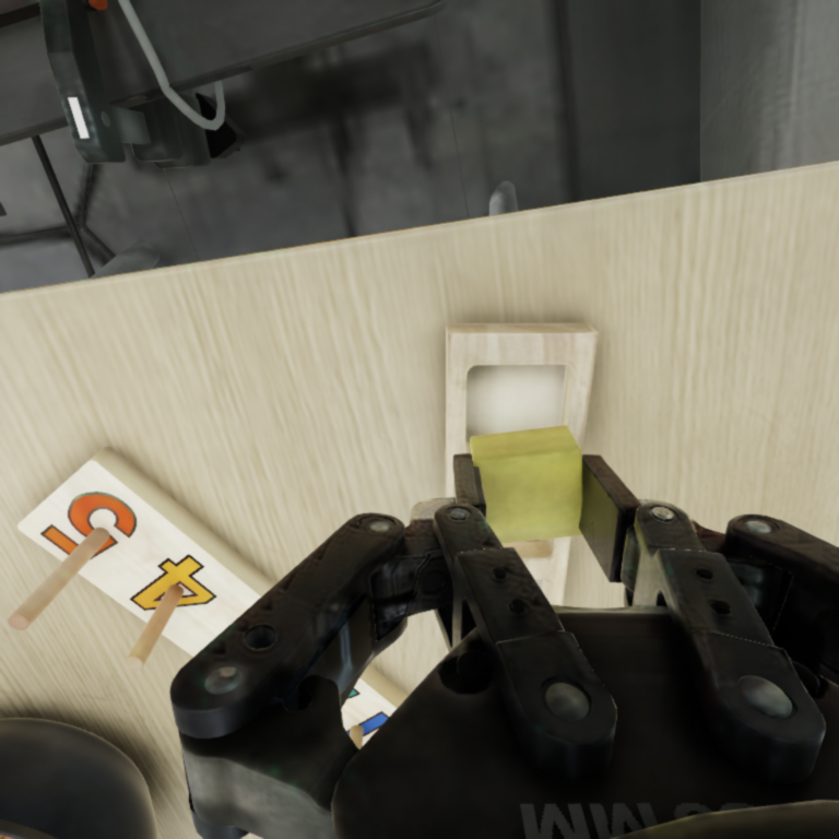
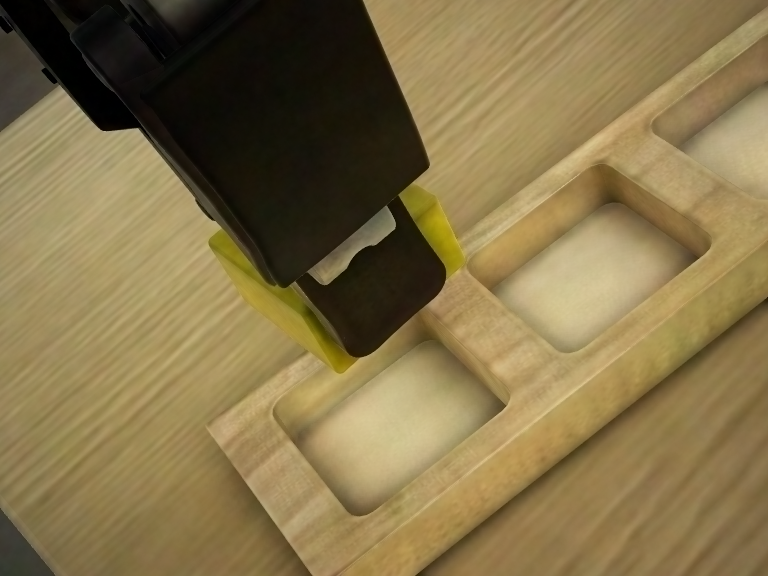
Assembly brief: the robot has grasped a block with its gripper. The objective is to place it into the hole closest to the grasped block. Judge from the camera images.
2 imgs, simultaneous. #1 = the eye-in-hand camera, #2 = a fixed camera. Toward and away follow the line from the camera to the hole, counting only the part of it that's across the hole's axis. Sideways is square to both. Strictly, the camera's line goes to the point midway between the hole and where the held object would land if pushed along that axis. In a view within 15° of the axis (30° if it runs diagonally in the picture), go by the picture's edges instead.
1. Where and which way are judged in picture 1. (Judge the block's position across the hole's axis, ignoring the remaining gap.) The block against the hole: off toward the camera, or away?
away
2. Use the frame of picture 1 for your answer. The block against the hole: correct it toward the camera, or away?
toward the camera
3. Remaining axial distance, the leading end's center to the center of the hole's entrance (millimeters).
34.4 mm
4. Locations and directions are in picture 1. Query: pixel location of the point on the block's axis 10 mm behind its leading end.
[526, 487]
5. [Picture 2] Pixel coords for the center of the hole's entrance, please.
[387, 403]
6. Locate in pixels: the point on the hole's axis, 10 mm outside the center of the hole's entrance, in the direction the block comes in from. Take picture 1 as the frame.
[522, 424]
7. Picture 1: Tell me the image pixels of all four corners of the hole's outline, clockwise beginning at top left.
[467, 365], [575, 364], [564, 457], [463, 457]
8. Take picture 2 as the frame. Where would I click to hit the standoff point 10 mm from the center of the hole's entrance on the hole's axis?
[368, 372]
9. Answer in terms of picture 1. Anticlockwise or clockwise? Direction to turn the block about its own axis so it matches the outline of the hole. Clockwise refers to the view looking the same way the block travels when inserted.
Clockwise
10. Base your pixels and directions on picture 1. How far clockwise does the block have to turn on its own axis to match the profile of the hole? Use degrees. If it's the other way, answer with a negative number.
7.9
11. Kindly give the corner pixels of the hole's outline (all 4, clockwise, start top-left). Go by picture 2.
[265, 407], [414, 297], [520, 399], [356, 523]
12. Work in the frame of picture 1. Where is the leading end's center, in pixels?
[521, 471]
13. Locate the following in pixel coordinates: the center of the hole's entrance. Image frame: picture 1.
[517, 413]
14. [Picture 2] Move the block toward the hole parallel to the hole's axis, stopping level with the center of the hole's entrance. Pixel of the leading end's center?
[419, 399]
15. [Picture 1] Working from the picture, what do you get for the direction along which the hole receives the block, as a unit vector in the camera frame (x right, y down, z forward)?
[0.00, -0.42, 0.91]
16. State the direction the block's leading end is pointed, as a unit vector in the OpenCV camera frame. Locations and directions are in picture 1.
[0.02, -0.42, 0.91]
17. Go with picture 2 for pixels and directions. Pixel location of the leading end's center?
[354, 283]
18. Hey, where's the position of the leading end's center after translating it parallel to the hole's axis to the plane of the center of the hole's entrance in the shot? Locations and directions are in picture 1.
[505, 425]
